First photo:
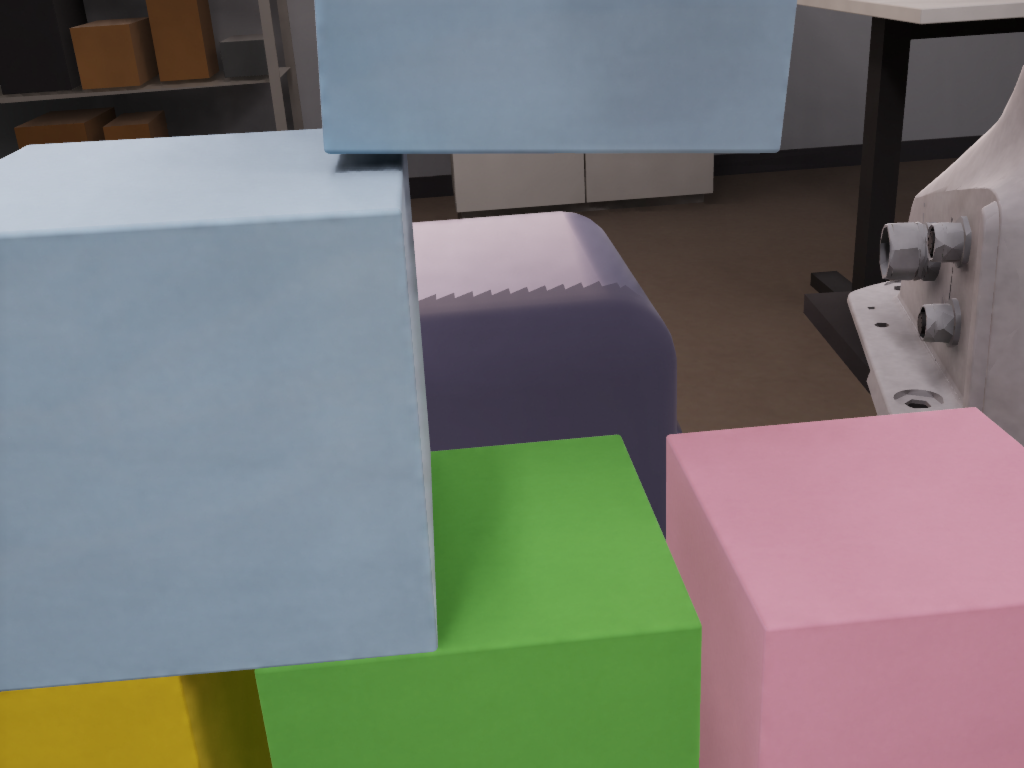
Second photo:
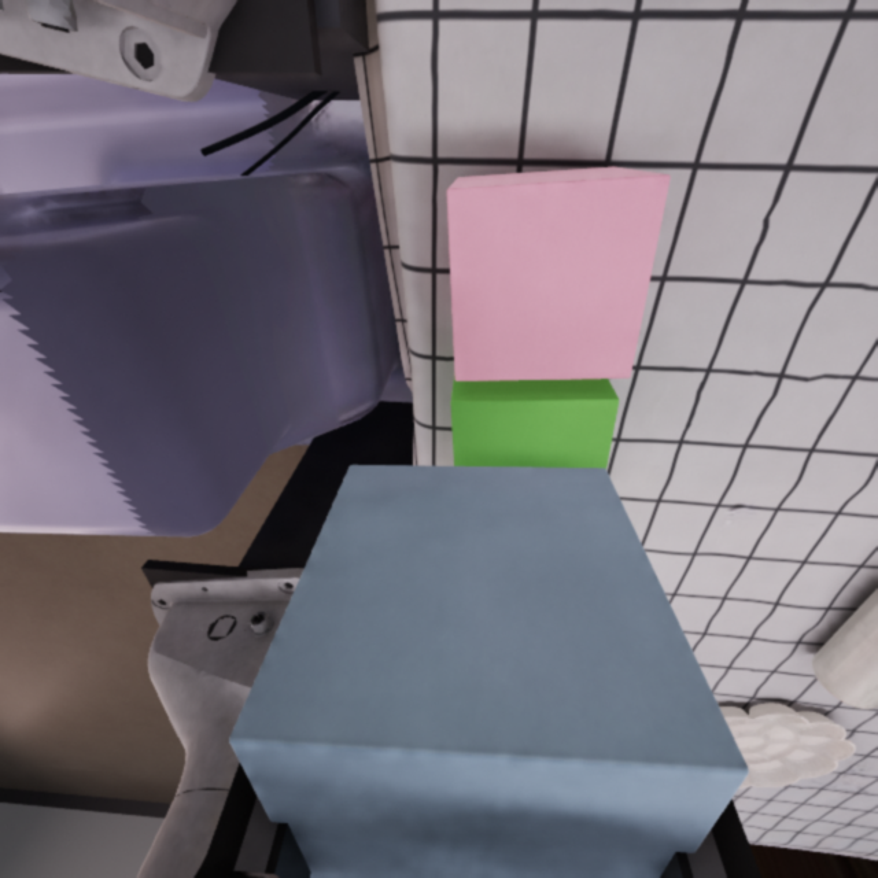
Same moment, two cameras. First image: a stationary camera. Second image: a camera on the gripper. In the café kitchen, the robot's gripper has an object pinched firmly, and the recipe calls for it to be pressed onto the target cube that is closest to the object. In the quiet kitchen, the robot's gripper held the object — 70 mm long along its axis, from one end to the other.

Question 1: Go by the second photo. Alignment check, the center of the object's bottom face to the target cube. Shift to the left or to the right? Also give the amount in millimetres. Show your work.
Leading end at x=473, y=558, target cube at x=530, y=441
Gap along the axis ≈ 71.2 mm
Pushed straight on, it lands at x=476, y=433
Its miss has a component of 53.5 px to the left
Scale that way ≈ 2.26 px/mm
Offset = 53.5 / 2.26 = 23.7 mm
Answer: right, 23.7 mm

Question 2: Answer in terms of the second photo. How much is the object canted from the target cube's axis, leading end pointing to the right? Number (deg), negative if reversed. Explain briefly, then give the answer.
Leading end at x=473, y=558
50 mm back along its center line: x=474, y=732
If it were straight, that would be at x=468, y=739
The difference has a component of 6.8 px to the right
At about 4.67 px/mm, that's 6.8 / 4.67 = 1.5 mm
Its rear end leans asin(1.5 / 50) = 2° that way, so its leading end points to the left
Answer: -2

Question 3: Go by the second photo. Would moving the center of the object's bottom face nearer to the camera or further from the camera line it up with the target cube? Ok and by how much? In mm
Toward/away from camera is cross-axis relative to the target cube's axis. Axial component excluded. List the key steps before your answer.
The second photo: leading end at x=473, y=558, target cube at x=530, y=441
The first photo: leading end at x=536, y=114, target cube at x=547, y=523
Let g be the gap along the axis, d the offset away from the second photo's camera, and s the offset to the right in the second photo
s ≈ -23.6 mm
In the second photo it looks 33.5 mm out along the axis: 0.57 g + 0.82 d + 0.09 s = 33.5
In the first photo it looks 73.6 mm out along the axis: 0.86 g - 0.09 d - 0.51 s = 73.6
Solving: g = 71.0 mm, d = -5.9 mm
Answer: further, 5.9 mm

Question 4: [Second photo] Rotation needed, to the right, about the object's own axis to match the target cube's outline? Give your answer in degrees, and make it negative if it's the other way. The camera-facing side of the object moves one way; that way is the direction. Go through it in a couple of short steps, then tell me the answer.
Across its leading end, its midline runs from x=363, y=555 to x=587, y=561
Matched to the target cube, that would run from x=364, y=557 to x=588, y=559
So it's rolled about 2° to the right
Answer: -2

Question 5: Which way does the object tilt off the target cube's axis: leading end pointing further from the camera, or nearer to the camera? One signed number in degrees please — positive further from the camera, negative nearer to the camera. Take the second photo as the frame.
4

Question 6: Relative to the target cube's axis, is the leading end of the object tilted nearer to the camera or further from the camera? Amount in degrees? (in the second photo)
further, 4°

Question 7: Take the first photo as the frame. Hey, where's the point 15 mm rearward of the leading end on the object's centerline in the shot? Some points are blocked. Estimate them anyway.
x=538, y=27

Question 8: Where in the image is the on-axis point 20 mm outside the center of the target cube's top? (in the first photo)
x=542, y=426

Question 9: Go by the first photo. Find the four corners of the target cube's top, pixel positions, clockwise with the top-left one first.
x=432, y=448, x=622, y=431, x=706, y=625, x=440, y=652

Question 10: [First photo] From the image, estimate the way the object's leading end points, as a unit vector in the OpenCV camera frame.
[-0.01, 0.91, 0.41]

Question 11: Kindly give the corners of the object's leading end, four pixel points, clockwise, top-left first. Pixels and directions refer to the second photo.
x=349, y=463, x=606, y=466, x=573, y=634, x=375, y=626

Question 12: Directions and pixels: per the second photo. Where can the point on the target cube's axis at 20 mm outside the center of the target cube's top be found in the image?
x=535, y=468

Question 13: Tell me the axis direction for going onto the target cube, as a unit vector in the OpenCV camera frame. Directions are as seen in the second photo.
[0.09, -0.55, 0.83]

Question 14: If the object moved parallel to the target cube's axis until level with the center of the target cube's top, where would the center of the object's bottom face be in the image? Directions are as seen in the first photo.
x=552, y=462

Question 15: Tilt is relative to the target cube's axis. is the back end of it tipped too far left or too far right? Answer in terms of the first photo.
right

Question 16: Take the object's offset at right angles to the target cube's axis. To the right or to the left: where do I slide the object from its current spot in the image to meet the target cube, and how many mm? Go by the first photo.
To the left, 1.6 mm

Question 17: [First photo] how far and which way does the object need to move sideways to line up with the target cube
1.6 mm left
